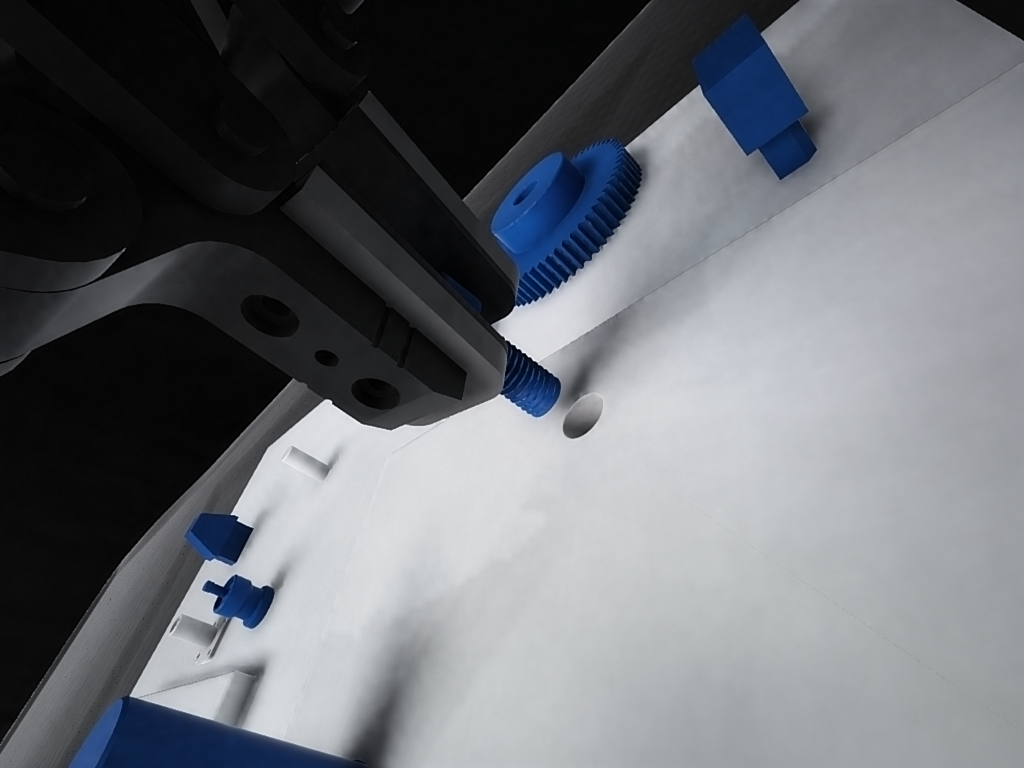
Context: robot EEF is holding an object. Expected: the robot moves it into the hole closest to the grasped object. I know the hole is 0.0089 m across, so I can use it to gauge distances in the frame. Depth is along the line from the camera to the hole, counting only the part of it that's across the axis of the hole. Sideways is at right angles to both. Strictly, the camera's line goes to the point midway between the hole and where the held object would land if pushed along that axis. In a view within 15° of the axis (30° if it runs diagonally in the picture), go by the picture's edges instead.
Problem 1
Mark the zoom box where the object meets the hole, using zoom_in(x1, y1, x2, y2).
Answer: zoom_in(440, 310, 600, 470)
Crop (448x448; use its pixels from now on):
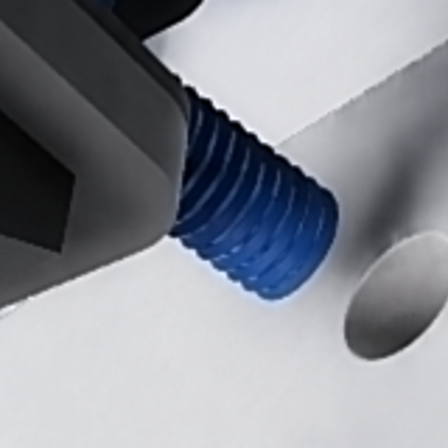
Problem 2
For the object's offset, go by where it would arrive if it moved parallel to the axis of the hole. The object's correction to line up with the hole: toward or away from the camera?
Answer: Toward
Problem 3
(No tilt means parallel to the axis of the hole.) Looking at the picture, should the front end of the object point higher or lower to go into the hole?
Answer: lower
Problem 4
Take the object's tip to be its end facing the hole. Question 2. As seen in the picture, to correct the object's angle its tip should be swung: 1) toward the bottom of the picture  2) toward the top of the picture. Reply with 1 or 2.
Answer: 1
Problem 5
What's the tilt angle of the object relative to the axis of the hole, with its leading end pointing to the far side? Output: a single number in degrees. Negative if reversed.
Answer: 0
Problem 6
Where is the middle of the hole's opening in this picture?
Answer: (398, 294)
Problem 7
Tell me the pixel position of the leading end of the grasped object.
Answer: (294, 245)
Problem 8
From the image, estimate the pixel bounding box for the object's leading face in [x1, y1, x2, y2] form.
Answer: [249, 190, 342, 301]
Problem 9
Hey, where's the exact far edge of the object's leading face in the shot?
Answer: (271, 226)
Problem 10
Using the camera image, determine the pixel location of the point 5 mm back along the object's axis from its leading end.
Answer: (237, 203)
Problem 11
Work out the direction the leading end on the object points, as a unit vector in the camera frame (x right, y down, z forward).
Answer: [0.73, 0.53, 0.43]
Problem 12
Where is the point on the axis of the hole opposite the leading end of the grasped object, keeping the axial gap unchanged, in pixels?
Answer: (340, 249)
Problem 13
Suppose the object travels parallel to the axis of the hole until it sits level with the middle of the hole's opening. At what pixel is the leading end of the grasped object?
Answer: (350, 289)
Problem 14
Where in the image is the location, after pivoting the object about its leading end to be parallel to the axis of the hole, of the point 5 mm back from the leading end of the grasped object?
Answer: (239, 202)
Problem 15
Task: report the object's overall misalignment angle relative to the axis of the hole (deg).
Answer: 2°
